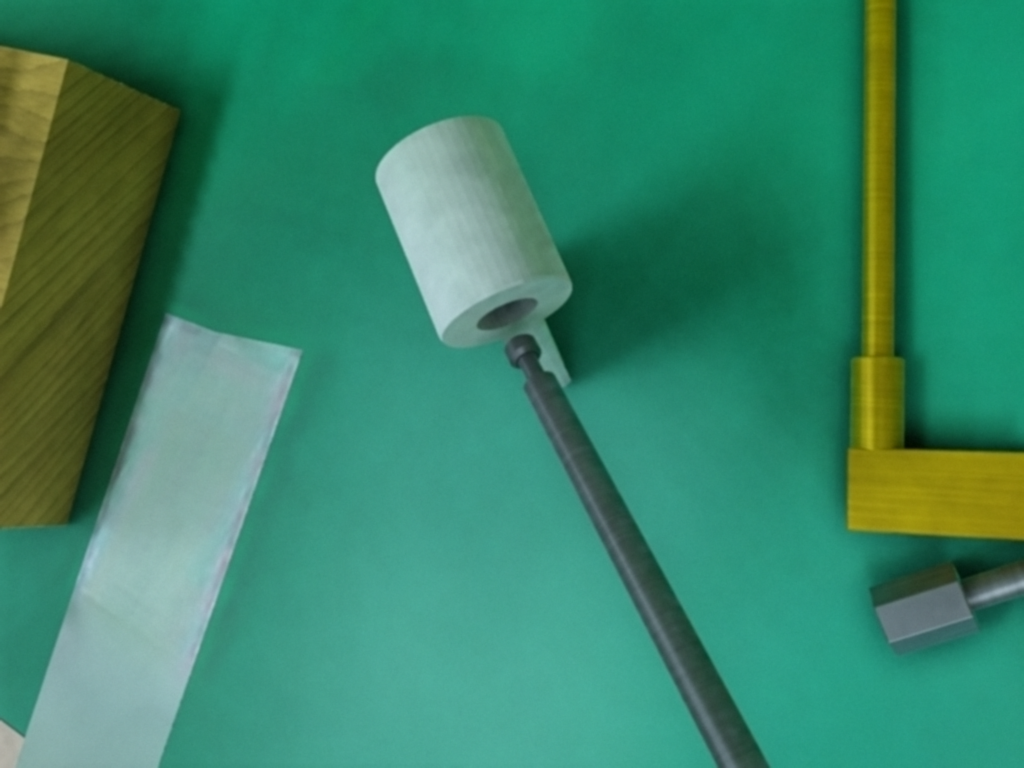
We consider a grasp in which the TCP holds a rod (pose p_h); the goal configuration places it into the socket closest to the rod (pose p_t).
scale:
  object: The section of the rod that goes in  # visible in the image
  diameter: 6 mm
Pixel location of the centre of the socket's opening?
(507, 314)
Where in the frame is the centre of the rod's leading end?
(518, 343)
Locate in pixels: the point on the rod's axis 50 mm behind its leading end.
(640, 572)
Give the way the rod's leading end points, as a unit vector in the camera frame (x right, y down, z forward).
[-0.35, -0.70, 0.63]
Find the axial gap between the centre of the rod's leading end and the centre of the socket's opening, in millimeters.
3 mm
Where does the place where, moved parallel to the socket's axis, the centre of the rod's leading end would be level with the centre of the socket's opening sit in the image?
(511, 327)
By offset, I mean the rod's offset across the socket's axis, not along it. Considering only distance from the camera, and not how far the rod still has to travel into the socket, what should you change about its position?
Move it closer to the camera
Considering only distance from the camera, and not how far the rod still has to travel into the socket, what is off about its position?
It is too far from the camera
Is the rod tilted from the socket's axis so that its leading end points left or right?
left
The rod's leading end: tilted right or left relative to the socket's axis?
left
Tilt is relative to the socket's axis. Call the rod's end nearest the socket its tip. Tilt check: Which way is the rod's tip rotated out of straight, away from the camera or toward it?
The tip is rotated 23.8° away from the camera.
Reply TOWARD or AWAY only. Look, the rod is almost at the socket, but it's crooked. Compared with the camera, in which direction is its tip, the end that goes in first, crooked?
AWAY
